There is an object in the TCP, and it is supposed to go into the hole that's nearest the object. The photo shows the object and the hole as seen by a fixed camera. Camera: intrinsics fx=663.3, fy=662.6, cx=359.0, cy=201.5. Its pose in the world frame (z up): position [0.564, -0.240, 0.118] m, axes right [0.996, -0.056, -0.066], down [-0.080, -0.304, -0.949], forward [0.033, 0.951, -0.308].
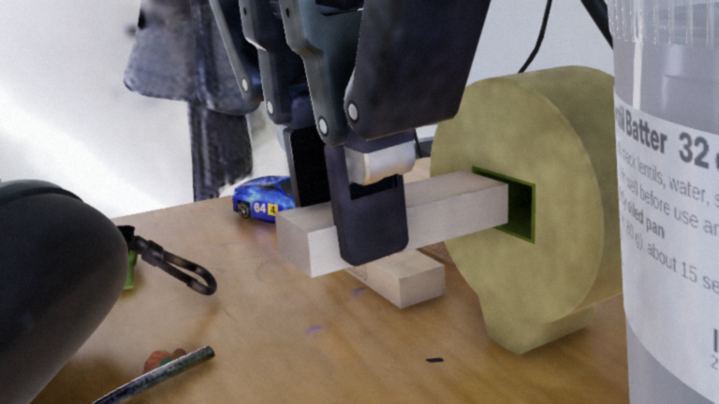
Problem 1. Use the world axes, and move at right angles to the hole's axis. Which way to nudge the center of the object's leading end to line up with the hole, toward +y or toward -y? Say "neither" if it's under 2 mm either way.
-y
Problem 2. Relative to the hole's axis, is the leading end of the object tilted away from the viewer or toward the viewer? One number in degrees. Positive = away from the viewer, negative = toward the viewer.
0
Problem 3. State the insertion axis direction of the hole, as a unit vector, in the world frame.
[0.89, 0.45, 0.00]
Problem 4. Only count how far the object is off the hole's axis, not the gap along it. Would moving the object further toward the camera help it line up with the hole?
Yes
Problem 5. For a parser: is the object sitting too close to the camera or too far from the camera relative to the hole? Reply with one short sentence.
It is too far from the camera.
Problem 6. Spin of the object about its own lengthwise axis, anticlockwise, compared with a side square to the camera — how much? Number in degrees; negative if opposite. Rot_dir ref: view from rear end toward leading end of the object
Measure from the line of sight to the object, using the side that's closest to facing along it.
-22
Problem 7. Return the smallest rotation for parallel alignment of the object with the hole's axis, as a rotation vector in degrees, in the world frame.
[0, -1, 0]
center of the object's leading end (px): (485, 195)
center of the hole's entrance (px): (502, 203)
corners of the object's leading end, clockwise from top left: (463, 170), (508, 183), (508, 223), (464, 206)
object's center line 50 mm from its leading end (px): (365, 225)
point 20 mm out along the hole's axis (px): (457, 215)
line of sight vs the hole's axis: 51°
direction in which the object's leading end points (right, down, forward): [0.86, -0.20, 0.46]
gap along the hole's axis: 3.0 mm
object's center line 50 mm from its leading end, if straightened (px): (365, 227)
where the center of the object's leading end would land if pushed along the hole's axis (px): (491, 194)
